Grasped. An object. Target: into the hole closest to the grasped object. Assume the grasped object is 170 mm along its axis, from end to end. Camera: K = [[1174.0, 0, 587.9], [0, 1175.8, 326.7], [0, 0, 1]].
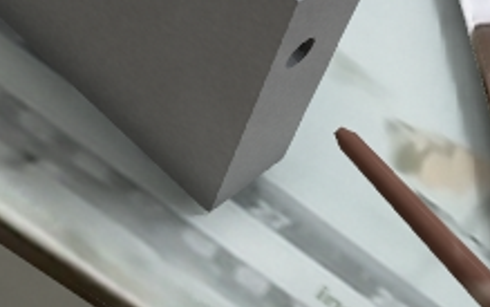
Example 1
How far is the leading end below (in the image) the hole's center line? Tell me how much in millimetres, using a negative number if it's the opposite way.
4.2
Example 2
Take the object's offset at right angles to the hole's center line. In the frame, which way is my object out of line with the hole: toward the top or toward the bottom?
bottom
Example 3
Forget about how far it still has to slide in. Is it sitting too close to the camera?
Yes
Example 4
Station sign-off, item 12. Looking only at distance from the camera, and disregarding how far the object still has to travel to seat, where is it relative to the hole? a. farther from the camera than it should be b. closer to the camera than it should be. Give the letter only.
b
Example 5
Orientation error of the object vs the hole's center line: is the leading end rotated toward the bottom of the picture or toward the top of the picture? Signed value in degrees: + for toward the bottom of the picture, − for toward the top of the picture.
-3
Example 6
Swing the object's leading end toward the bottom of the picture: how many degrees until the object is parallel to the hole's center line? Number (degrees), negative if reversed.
3
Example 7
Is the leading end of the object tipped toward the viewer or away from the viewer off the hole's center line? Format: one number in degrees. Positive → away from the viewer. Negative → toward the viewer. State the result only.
-4
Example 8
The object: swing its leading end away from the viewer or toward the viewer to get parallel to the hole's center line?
Away
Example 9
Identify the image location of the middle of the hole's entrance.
(300, 53)
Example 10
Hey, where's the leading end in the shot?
(337, 130)
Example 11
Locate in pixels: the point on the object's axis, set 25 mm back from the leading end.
(461, 261)
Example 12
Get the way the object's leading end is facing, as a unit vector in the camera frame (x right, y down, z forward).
[-0.67, -0.73, -0.12]
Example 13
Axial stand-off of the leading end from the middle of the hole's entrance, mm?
12.0 mm
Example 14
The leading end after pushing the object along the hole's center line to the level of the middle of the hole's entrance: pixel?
(274, 69)
